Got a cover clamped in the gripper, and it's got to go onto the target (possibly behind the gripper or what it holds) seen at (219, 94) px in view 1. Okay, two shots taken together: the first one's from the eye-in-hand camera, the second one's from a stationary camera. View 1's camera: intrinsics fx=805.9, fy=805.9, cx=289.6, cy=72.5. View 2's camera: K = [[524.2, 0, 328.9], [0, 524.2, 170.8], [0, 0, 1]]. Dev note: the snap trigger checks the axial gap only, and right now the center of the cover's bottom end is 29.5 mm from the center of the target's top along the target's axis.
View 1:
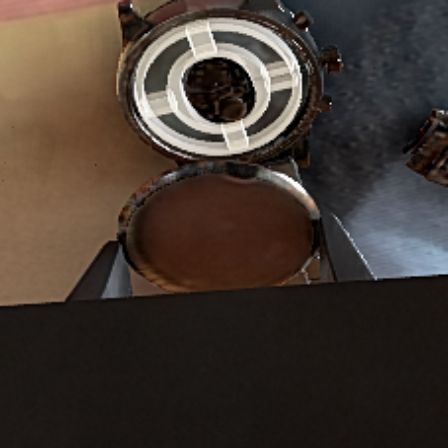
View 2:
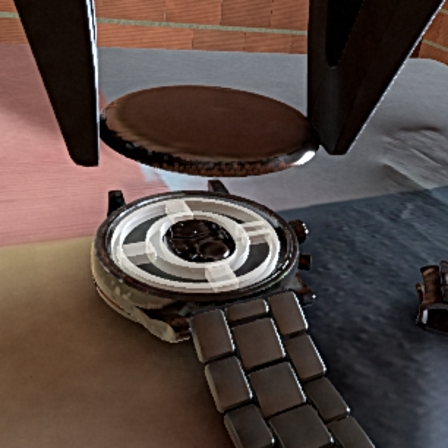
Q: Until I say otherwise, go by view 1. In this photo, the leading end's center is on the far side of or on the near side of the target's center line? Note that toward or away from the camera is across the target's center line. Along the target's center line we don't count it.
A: Far side

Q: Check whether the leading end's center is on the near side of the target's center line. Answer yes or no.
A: No

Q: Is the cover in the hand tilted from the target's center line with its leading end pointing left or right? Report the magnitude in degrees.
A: 1° right

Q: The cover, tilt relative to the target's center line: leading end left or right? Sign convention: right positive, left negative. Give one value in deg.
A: 1

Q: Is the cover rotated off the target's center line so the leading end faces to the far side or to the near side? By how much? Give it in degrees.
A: 1° to the near side

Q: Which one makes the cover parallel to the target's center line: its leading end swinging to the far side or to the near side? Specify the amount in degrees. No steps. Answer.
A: 1° to the far side
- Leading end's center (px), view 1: (220, 231)
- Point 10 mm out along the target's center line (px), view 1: (219, 124)
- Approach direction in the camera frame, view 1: [-0.08, -0.59, 0.80]
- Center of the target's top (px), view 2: (198, 236)
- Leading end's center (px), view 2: (213, 130)
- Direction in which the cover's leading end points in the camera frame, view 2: [-0.16, 0.89, 0.43]
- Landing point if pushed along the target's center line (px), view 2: (202, 263)
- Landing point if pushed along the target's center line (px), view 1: (218, 131)

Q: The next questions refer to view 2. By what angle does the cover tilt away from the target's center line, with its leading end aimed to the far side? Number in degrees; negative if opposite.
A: 1

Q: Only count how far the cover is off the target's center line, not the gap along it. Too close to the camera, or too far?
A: Too close.

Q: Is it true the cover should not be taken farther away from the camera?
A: No
